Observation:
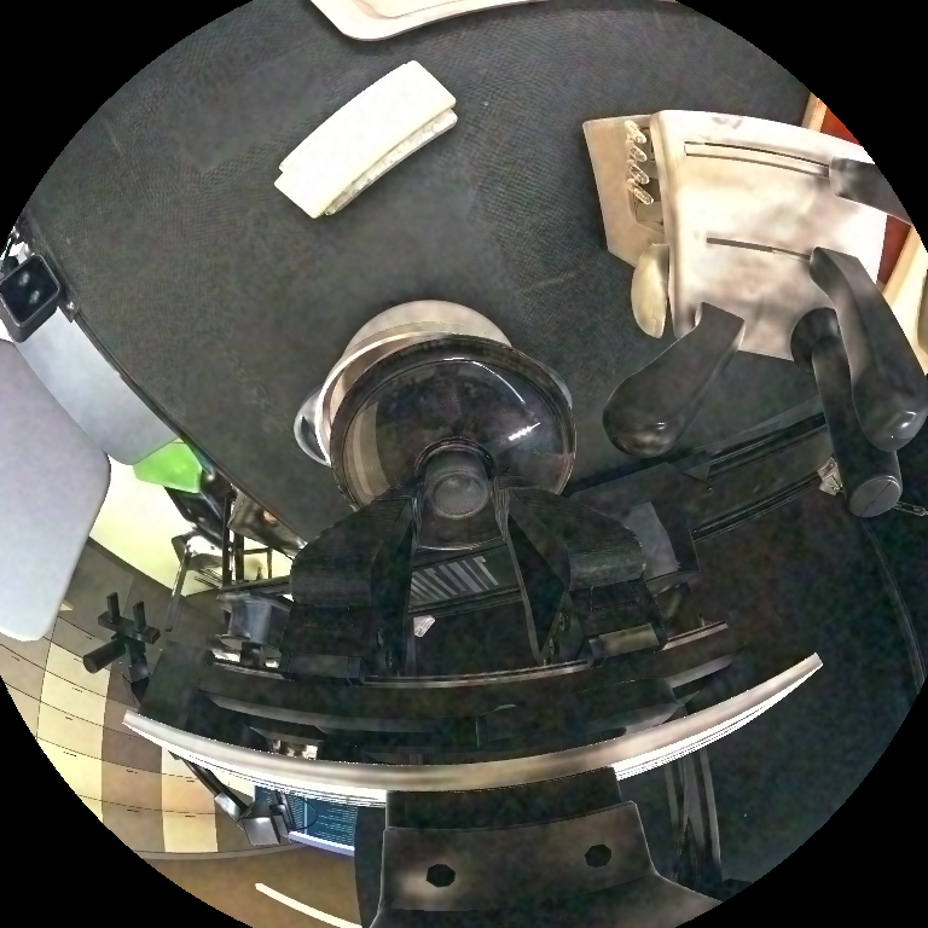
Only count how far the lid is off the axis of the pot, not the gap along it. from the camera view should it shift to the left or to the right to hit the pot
to the left
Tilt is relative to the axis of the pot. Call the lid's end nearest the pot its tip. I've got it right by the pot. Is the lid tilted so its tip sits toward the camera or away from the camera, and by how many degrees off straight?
Tip away from the camera, 14.2°
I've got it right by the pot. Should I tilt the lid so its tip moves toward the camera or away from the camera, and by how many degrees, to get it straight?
Tip toward the camera, 14.2°
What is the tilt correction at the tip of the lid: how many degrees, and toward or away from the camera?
14.2° toward the camera
